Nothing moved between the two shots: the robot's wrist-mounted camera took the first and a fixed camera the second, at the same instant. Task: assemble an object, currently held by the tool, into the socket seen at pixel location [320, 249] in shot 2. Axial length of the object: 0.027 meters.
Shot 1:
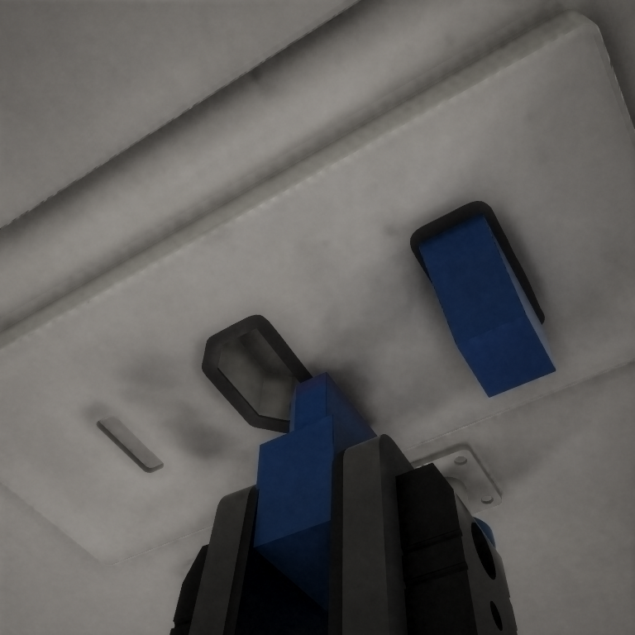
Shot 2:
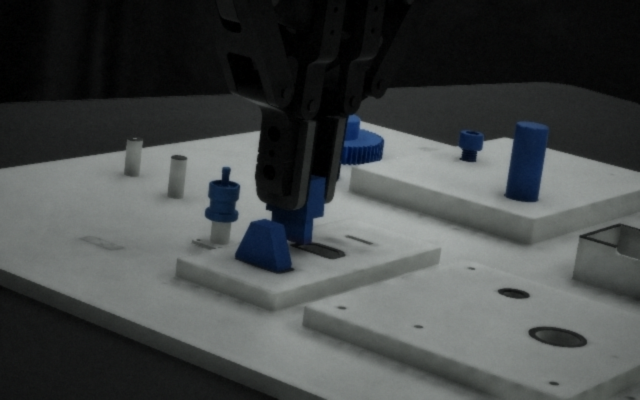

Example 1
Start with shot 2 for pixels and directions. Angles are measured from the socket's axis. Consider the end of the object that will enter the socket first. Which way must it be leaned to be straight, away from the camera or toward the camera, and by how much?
Away from the camera, 3°

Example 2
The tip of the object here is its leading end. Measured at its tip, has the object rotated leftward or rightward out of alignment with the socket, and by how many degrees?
Rightward, 2°

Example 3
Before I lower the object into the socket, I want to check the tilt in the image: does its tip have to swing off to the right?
No

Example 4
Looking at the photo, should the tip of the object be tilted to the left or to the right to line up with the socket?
To the left.

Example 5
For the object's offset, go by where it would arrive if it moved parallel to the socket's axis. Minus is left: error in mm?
-12 mm

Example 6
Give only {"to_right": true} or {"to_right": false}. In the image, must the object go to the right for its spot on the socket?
{"to_right": true}
